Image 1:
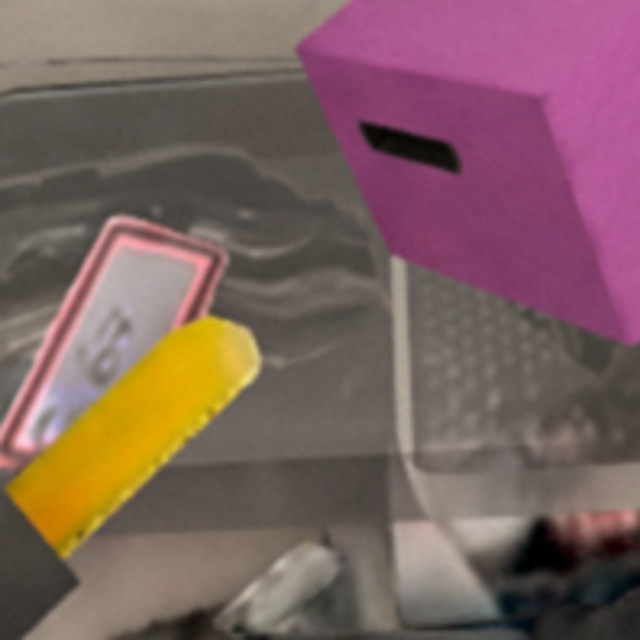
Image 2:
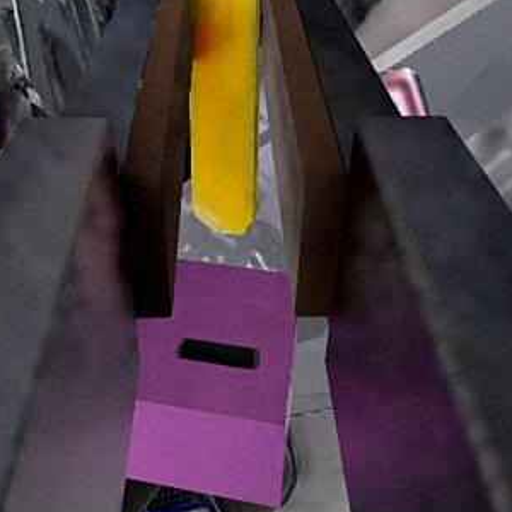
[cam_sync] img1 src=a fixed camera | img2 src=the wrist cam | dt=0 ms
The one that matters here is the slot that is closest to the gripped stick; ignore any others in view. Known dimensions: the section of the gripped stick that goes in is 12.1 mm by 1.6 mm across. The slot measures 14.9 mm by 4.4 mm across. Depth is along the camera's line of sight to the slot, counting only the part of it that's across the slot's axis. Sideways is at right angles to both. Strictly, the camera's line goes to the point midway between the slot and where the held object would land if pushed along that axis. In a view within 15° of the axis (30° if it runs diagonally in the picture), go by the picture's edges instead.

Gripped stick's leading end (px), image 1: (243, 325)
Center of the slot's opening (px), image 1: (408, 146)
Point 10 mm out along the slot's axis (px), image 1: (349, 198)
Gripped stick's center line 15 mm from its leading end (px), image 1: (146, 416)
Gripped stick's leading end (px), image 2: (222, 233)
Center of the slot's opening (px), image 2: (218, 353)
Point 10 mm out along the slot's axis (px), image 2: (216, 320)
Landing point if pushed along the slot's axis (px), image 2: (225, 336)
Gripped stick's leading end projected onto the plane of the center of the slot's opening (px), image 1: (415, 171)

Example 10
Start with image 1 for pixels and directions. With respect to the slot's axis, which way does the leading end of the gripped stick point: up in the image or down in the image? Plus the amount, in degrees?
1.2° up

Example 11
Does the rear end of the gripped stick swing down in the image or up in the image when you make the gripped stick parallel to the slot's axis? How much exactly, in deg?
1.2° up

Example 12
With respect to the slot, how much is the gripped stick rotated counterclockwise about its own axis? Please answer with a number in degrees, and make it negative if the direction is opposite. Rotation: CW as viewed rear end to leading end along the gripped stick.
-15.5

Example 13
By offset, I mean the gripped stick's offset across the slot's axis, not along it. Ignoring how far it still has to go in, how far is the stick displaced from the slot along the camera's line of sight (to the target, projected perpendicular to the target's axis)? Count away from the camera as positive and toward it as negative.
+3 mm

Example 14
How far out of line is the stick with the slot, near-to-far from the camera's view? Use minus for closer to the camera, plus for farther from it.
+3 mm

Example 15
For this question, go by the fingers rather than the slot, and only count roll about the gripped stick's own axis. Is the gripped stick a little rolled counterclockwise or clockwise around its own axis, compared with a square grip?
Clockwise

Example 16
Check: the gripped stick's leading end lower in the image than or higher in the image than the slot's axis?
Lower

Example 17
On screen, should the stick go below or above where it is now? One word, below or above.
above
